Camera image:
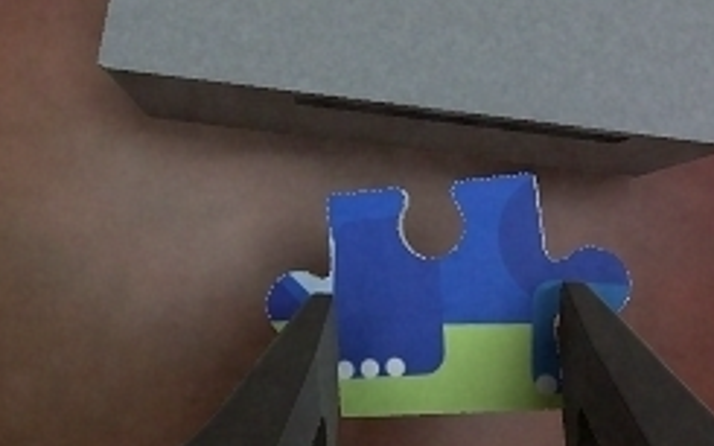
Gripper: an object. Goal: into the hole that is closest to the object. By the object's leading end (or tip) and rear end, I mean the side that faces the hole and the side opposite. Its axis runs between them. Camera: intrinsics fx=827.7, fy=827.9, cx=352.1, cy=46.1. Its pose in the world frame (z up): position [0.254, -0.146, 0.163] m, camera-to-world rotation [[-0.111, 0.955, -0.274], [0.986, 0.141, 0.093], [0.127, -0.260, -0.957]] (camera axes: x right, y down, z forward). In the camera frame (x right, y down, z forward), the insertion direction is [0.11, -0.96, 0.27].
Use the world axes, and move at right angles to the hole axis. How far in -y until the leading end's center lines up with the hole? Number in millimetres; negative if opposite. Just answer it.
-7
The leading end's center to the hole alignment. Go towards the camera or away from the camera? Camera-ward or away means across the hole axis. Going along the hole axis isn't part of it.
away
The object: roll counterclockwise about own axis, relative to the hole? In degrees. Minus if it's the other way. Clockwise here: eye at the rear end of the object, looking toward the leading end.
+21
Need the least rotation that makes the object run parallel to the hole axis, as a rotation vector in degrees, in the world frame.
[0, 2, -10]
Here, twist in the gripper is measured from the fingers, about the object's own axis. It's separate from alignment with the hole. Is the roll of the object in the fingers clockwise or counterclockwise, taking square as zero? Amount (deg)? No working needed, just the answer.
12° counterclockwise
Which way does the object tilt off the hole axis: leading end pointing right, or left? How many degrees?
10° left
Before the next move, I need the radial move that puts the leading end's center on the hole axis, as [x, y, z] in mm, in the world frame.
[0.0, 6.8, -12.0]
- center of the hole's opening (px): (460, 120)
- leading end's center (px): (428, 185)
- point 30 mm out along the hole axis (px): (445, 318)
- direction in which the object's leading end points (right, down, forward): [-0.07, -0.95, 0.29]
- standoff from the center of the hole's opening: 12 mm
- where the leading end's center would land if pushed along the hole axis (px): (436, 99)
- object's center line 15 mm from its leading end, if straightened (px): (419, 296)
